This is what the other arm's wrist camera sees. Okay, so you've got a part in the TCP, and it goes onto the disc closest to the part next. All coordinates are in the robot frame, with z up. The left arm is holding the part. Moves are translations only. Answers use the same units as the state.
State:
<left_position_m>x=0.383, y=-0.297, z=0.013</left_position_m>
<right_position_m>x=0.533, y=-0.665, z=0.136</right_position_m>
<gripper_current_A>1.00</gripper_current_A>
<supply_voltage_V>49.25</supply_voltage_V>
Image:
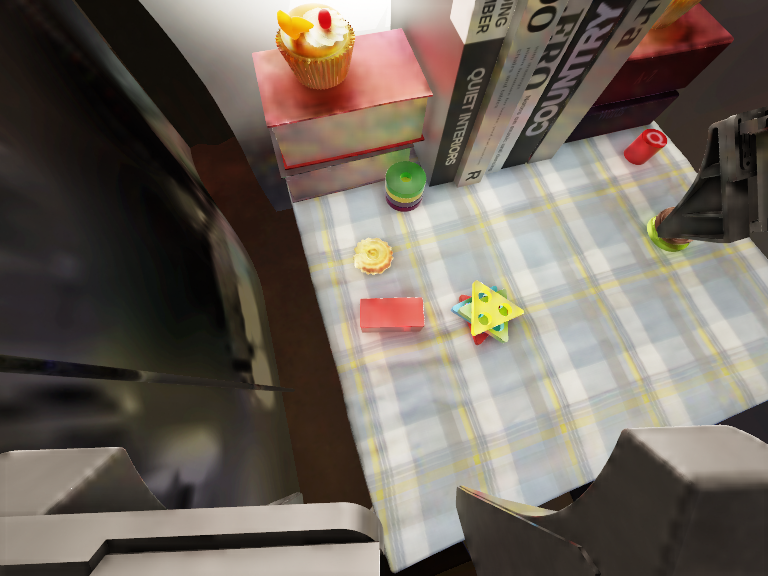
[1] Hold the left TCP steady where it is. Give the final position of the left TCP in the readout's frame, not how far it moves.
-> x=0.383, y=-0.297, z=0.013
